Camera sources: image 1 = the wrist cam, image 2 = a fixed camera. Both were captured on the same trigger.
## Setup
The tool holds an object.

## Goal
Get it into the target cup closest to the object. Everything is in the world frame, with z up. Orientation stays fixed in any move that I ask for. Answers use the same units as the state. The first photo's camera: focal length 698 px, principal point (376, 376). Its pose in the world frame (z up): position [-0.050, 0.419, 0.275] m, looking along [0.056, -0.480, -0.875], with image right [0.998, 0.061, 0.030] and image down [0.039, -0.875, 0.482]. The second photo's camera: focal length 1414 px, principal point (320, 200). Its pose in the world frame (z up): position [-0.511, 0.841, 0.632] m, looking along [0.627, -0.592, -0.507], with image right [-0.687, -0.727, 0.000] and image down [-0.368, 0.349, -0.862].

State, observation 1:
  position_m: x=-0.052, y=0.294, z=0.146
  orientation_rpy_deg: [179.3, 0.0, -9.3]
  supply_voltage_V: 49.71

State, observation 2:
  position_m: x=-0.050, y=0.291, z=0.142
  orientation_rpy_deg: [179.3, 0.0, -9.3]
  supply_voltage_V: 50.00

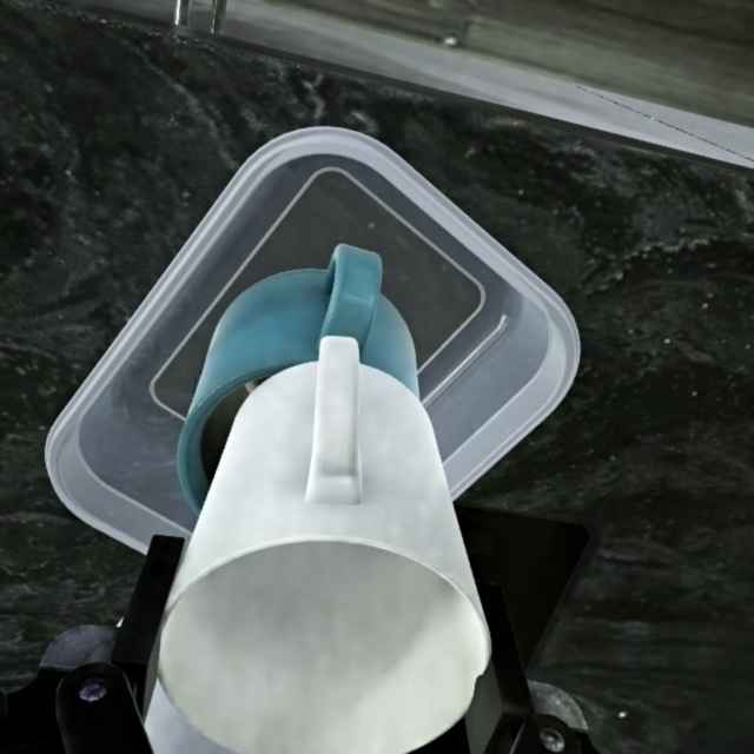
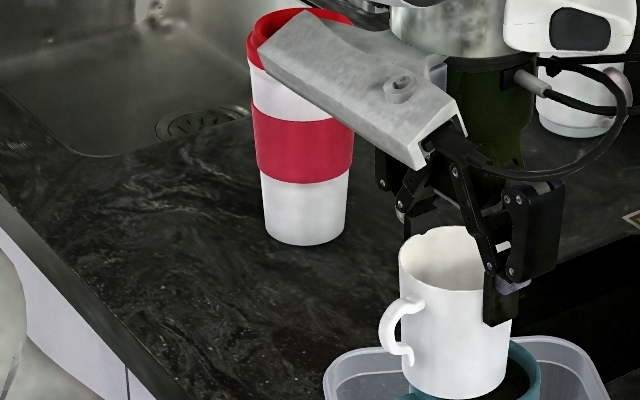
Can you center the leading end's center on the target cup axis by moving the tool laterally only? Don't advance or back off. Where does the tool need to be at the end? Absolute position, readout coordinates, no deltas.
x=-0.060, y=0.281, z=0.142

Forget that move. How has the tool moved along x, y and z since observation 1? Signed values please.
x=0.002, y=-0.003, z=-0.004

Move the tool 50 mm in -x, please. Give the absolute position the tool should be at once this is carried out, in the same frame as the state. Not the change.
x=-0.100, y=0.291, z=0.142
